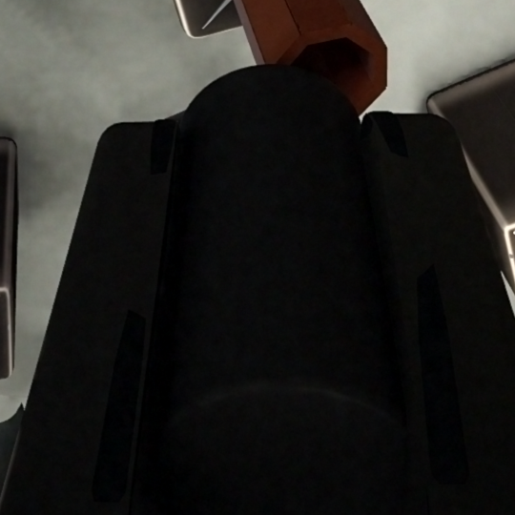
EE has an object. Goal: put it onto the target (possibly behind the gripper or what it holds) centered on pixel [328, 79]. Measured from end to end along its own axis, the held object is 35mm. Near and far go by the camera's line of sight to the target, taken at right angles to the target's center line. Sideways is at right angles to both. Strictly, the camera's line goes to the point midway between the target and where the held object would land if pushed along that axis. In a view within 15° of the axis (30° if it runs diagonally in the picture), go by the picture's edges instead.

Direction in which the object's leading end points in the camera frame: [0.02, -0.59, 0.80]
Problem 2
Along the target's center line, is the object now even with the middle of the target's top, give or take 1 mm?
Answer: No
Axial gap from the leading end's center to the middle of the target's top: 8.4 mm
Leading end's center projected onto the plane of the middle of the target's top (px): (252, 92)
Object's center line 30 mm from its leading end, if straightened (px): (365, 433)
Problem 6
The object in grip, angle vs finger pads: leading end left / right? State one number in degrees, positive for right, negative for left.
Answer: -0.8
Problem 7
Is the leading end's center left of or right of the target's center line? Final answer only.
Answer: Left
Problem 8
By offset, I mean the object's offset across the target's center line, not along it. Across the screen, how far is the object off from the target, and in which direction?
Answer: 7.5 mm to the left
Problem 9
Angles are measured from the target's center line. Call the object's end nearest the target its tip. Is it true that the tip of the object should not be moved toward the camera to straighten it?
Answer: No
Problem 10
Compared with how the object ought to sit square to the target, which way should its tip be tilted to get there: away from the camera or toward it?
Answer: Toward it
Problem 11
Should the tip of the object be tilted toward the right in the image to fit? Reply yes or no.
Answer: no
